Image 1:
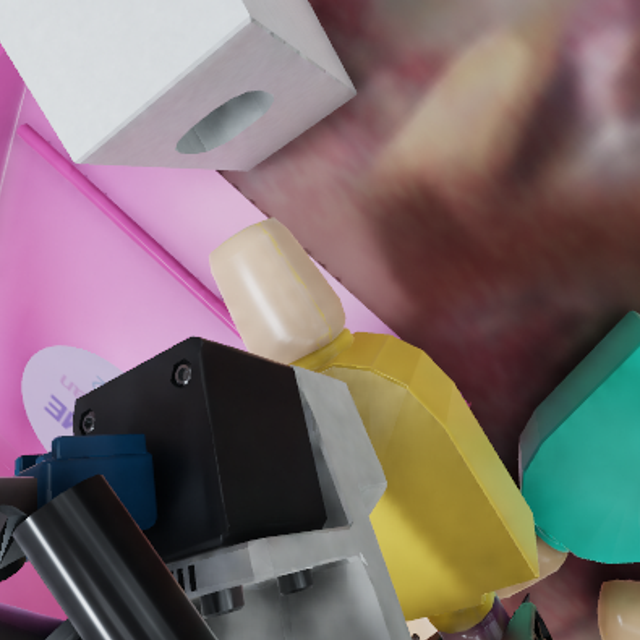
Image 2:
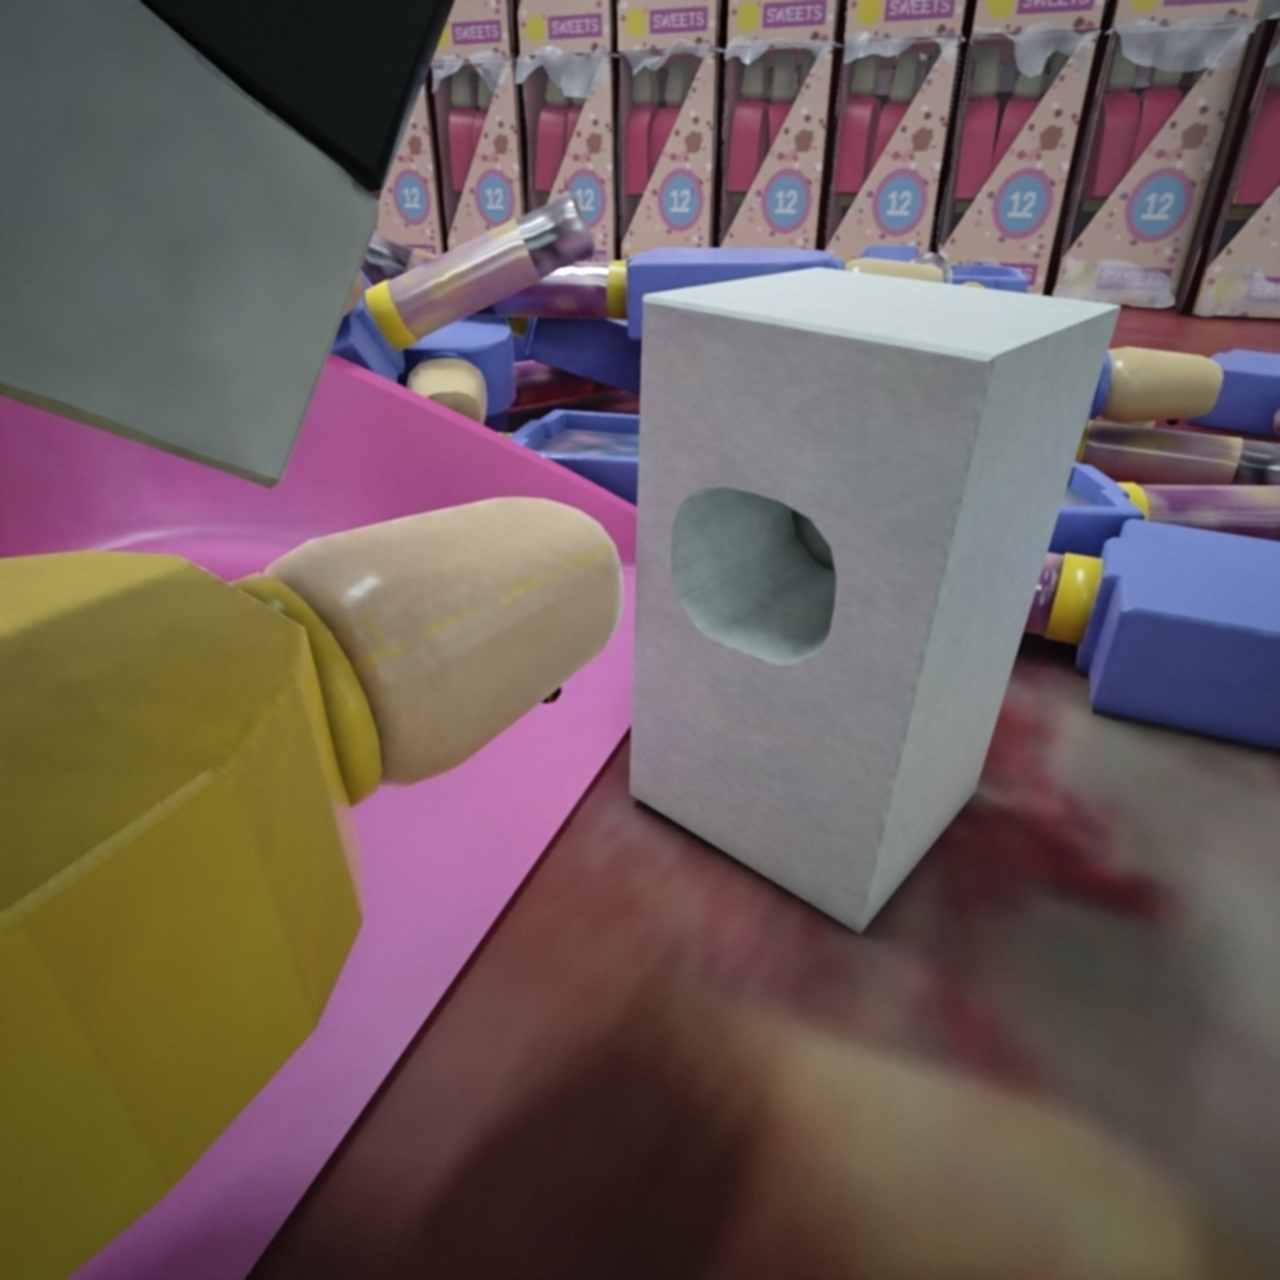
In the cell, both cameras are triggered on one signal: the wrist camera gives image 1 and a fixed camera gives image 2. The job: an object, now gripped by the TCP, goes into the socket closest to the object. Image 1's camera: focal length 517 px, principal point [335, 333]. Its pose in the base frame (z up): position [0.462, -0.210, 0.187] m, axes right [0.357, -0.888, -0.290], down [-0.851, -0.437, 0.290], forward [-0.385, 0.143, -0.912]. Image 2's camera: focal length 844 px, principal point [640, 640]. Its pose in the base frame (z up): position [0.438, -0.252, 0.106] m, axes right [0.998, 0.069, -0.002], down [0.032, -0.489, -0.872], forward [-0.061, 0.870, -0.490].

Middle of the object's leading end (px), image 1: [240, 233]
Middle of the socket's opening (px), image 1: [225, 124]
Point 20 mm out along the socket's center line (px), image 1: [264, 192]
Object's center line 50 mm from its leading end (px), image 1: [336, 394]
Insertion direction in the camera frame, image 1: [-0.49, -0.86, -0.12]
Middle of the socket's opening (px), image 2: [747, 576]
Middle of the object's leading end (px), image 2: [571, 565]
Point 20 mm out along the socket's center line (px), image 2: [657, 626]
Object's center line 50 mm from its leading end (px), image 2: [156, 762]
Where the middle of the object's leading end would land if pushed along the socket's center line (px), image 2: [703, 507]
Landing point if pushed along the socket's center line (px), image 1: [185, 140]
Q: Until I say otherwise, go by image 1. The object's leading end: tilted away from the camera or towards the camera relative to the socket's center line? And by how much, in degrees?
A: Towards, 1 degree
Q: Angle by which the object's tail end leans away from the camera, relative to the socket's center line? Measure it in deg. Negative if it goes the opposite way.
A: 1
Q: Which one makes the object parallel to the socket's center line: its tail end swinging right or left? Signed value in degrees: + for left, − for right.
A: 1
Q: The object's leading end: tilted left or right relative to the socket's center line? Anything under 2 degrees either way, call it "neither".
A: neither
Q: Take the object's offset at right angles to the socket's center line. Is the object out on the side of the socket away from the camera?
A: No
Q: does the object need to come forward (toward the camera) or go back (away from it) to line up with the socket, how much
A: back, 4.3 mm
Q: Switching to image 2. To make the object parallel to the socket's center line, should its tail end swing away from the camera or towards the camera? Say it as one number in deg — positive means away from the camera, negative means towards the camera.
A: -1
